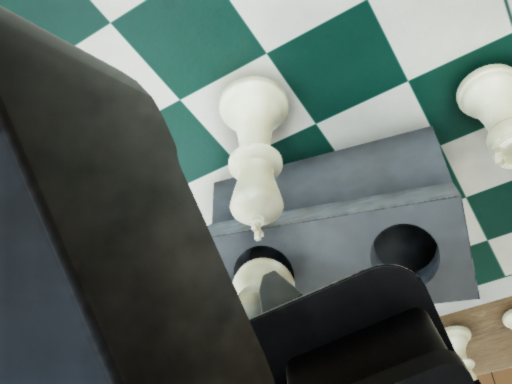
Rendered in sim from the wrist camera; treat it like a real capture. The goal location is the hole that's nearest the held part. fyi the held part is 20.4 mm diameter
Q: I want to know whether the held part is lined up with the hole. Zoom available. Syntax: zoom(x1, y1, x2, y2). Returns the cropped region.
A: zoom(210, 230, 350, 370)
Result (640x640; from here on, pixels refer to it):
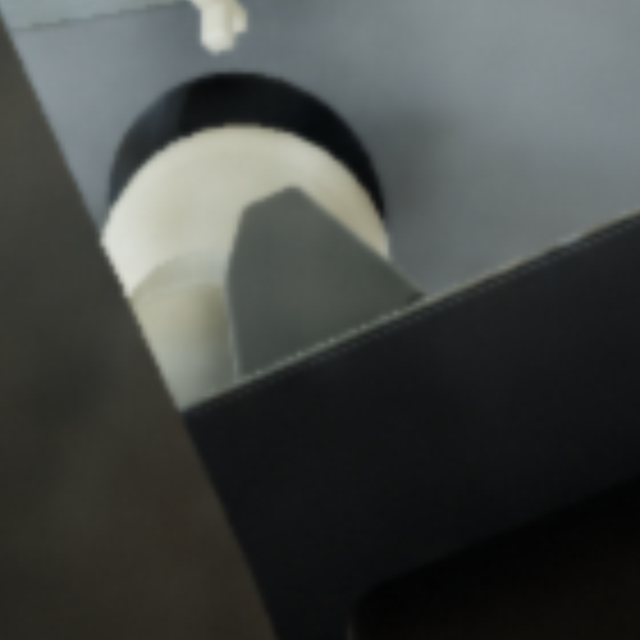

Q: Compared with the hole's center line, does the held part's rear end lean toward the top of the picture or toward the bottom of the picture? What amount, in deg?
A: 3° up

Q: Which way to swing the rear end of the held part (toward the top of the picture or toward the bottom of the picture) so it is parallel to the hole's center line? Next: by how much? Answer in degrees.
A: 3° down

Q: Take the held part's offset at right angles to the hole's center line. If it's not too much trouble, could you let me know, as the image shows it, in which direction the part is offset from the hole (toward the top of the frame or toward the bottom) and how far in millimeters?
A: Toward the bottom of the frame, 1.5 mm

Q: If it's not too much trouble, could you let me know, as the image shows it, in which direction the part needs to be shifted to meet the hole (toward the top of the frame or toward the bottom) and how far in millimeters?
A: Toward the top of the frame, 1.5 mm

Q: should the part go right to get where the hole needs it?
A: no

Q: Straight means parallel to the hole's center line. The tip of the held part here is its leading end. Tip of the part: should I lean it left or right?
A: Right.

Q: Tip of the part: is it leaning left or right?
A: Left.
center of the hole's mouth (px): (244, 212)
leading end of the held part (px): (247, 264)
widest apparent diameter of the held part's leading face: 288 px
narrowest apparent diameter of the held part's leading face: 276 px
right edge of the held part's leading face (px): (391, 271)
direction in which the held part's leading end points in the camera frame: [0.12, -0.09, 0.99]
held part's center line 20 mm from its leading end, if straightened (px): (168, 358)
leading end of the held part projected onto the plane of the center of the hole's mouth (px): (273, 233)
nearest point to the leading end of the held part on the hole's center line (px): (217, 242)
